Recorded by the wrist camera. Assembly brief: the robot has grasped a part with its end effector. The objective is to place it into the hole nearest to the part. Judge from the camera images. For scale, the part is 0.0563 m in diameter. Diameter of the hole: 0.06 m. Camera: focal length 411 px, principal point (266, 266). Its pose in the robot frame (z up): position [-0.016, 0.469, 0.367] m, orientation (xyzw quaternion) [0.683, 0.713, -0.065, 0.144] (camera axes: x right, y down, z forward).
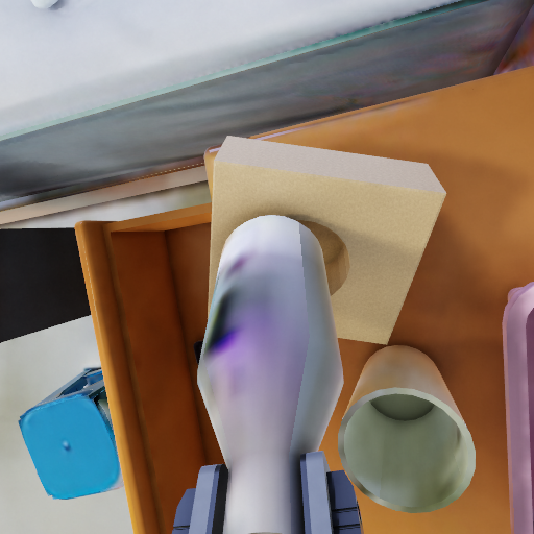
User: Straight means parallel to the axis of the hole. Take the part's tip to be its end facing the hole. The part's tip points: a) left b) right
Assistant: a

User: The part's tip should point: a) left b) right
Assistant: b

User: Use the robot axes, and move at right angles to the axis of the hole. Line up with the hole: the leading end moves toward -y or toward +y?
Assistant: +y

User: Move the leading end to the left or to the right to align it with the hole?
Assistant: Right

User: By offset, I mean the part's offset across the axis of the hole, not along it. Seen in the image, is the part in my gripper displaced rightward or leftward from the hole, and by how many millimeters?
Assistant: Leftward, 15.8 mm

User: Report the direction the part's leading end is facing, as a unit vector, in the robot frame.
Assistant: [-0.46, -0.25, -0.85]

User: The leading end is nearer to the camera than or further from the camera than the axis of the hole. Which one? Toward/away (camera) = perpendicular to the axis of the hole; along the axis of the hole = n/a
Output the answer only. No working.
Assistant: Nearer

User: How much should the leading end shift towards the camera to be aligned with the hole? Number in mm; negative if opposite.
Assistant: -9.4

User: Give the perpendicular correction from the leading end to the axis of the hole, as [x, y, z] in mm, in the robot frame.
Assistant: [9.2, 13.8, -8.0]

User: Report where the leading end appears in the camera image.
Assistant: (272, 254)

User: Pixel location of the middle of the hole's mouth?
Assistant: (298, 265)

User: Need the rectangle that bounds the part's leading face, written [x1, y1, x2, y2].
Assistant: [227, 213, 317, 290]

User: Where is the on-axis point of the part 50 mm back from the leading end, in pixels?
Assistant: (271, 311)

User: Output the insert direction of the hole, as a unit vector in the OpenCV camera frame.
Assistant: [0.09, -0.56, 0.82]

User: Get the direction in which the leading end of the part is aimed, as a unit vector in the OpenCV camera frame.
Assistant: [0.02, -0.57, 0.82]

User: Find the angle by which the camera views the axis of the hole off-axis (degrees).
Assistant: 34.1°

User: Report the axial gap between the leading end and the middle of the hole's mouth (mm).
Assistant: 5.2 mm

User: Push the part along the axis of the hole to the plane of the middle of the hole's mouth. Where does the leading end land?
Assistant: (273, 249)
